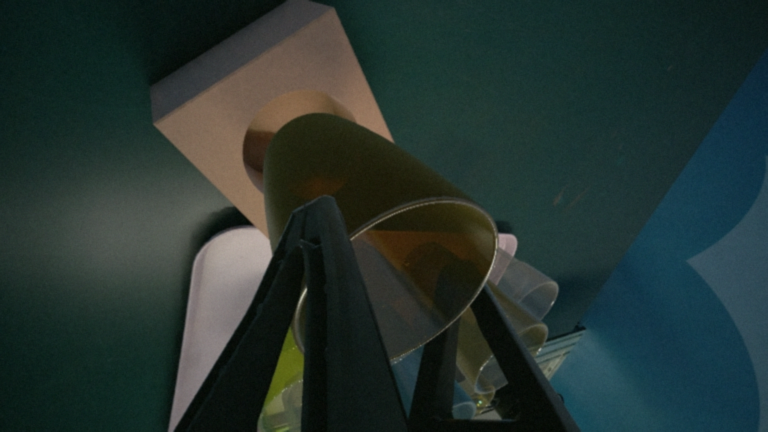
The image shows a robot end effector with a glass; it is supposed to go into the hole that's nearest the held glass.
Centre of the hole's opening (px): [305, 151]
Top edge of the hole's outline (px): [297, 90]
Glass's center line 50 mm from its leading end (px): [351, 213]
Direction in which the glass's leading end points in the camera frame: [-0.44, -0.56, 0.70]
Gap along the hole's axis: 18.2 mm
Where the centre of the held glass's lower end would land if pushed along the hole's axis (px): [303, 146]
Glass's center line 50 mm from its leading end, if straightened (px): [355, 207]

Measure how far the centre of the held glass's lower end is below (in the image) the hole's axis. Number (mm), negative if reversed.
-3.1

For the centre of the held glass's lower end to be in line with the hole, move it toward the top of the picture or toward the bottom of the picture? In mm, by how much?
Down, 3.1 mm

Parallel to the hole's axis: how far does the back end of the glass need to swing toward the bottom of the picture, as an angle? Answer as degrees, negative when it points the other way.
-3

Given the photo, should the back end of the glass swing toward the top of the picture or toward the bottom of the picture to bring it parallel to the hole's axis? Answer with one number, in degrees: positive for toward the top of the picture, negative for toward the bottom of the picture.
3
